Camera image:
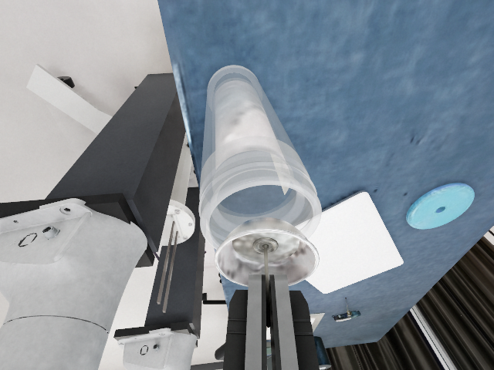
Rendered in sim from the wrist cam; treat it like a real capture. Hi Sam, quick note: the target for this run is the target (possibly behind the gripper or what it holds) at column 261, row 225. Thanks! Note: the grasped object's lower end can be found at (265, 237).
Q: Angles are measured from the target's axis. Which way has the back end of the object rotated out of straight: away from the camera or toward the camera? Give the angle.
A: Toward the camera, 2°
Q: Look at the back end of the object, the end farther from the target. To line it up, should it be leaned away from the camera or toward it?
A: Away
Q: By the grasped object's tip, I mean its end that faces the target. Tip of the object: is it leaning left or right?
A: Right.
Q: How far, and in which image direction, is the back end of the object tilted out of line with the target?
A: 7° to the left
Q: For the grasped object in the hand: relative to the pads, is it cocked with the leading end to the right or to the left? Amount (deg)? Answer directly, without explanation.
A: 0 deg
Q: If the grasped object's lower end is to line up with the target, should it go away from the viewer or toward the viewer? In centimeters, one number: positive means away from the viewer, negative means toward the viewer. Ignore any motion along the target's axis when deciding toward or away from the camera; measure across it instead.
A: -0.4
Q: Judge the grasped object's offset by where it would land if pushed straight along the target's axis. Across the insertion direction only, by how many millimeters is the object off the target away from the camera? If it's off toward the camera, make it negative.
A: +4 mm
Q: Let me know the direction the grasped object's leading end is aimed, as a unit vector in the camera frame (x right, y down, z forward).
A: [0.03, -0.64, 0.77]
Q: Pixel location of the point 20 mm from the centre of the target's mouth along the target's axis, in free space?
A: (268, 260)
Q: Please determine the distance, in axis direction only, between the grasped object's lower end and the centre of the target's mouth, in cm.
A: 0.5
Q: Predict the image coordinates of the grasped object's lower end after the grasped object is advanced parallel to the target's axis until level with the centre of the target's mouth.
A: (263, 229)
